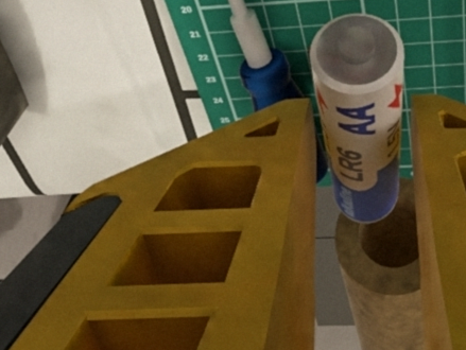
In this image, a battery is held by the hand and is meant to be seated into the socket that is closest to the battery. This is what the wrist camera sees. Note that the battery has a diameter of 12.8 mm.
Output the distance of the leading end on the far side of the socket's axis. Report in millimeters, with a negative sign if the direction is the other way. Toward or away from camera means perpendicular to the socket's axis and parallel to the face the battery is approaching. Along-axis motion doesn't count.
-0.5
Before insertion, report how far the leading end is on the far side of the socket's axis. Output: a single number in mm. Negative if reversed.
-0.5
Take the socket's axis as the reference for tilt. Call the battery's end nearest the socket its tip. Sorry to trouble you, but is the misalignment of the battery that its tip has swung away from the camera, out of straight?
Yes
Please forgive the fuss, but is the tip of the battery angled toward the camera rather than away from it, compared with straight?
No
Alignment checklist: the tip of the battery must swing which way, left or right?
right
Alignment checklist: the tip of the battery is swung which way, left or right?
left
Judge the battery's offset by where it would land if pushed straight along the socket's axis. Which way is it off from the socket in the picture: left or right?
Left
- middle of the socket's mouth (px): (393, 230)
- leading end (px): (366, 189)
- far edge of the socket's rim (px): (387, 197)
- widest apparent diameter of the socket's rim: 71 px
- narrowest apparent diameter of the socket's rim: 70 px
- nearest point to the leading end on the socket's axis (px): (386, 183)
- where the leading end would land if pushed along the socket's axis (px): (375, 236)
